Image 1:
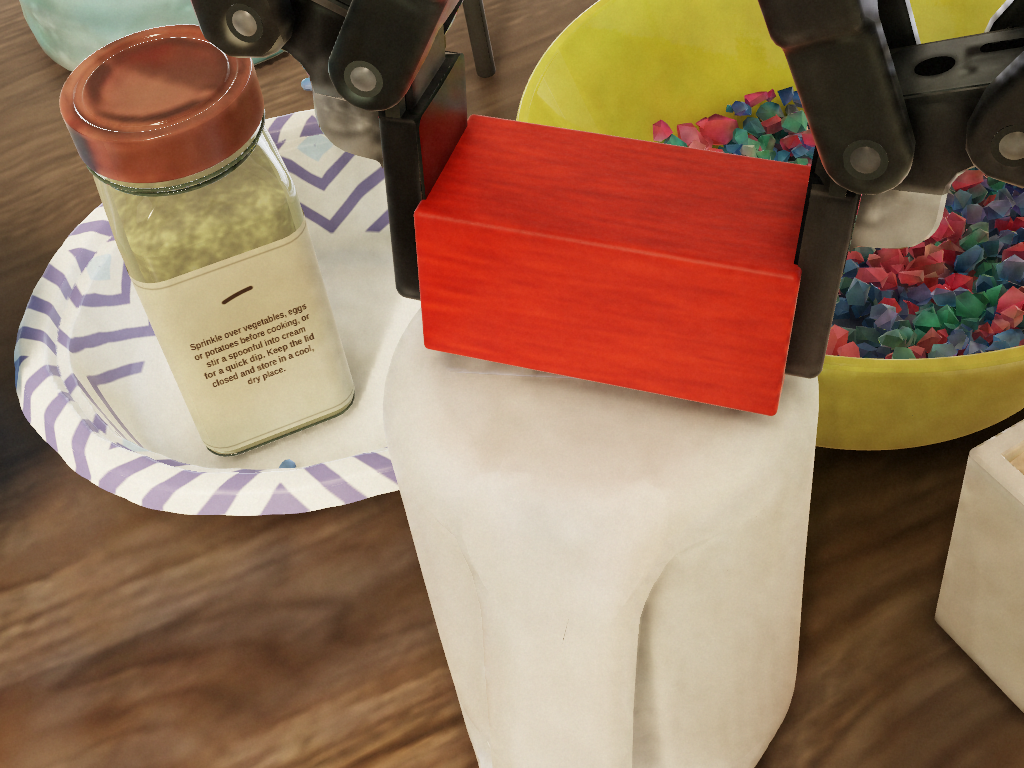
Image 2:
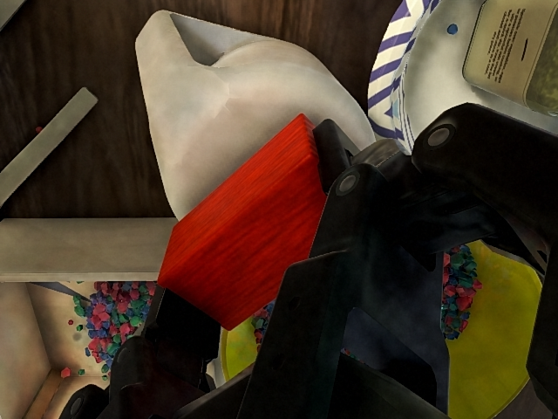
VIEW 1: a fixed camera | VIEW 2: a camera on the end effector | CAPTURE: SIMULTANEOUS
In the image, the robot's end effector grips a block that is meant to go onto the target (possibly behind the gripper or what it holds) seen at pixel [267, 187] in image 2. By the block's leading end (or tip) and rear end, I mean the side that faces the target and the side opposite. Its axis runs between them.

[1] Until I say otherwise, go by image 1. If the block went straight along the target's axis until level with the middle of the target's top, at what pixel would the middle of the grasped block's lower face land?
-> [616, 346]
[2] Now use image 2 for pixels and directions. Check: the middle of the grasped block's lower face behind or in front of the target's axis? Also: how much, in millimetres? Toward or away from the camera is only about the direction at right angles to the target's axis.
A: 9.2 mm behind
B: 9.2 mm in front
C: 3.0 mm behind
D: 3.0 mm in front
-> C
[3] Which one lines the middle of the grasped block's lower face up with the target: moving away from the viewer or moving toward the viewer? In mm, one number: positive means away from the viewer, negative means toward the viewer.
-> -3.0
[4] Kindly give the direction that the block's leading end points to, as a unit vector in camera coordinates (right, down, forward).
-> [-0.03, -0.53, 0.84]
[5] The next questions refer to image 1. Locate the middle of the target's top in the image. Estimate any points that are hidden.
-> [598, 349]
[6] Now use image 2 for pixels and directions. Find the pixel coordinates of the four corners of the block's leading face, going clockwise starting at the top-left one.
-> [172, 226], [301, 110], [361, 173], [233, 273]
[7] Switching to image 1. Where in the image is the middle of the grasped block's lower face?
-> [614, 327]
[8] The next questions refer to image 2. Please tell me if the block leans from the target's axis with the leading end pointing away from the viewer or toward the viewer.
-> Toward
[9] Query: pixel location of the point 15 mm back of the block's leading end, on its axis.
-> [264, 226]
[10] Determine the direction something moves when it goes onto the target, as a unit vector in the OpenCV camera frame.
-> [-0.03, -0.43, 0.90]
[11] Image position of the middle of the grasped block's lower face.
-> [264, 200]
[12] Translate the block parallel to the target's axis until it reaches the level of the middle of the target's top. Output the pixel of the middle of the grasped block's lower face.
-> [264, 195]
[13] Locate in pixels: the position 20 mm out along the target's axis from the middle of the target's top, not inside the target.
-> [267, 212]
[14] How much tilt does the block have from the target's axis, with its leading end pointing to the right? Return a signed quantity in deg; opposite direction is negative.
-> -1
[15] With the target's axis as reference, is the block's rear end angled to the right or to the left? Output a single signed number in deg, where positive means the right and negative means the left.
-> 1
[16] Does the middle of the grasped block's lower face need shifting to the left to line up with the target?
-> No
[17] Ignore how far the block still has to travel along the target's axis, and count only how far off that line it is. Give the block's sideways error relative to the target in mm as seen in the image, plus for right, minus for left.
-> -1.1 mm
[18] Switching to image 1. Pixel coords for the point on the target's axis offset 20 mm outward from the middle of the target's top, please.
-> [590, 265]
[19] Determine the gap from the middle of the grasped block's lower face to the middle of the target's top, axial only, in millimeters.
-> 4.8
